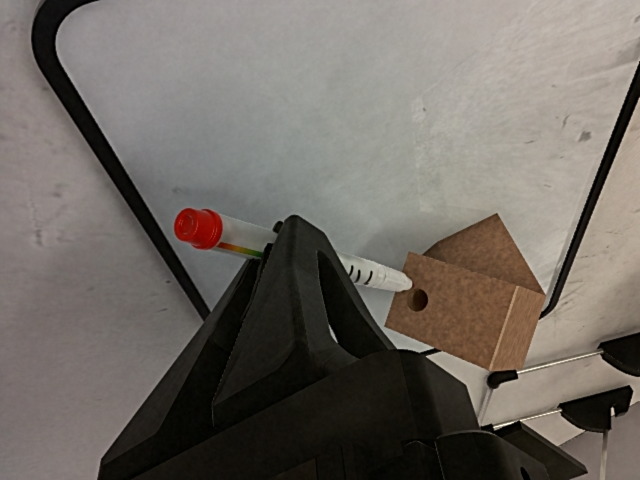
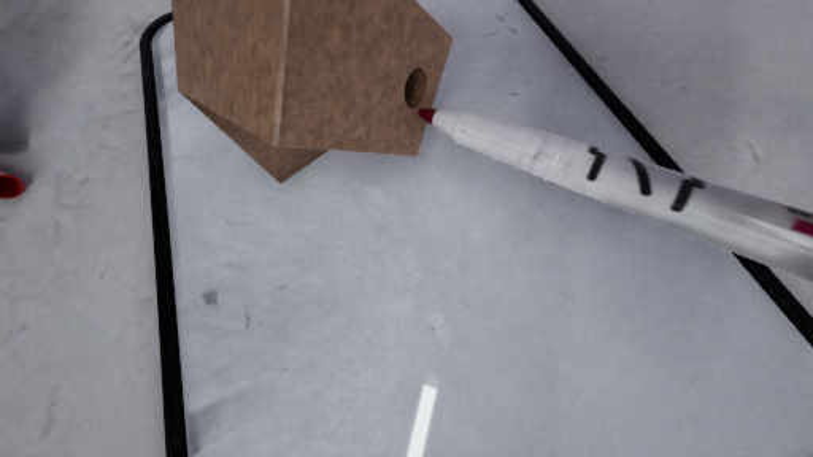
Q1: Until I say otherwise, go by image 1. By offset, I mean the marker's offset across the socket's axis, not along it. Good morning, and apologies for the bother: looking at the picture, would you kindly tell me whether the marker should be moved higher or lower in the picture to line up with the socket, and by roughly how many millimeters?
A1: Lower, by 5.5 mm

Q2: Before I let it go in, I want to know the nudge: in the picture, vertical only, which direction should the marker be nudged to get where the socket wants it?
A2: Down

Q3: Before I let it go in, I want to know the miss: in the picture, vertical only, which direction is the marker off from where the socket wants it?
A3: Up

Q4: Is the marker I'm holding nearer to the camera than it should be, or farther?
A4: It's farther than it should be.
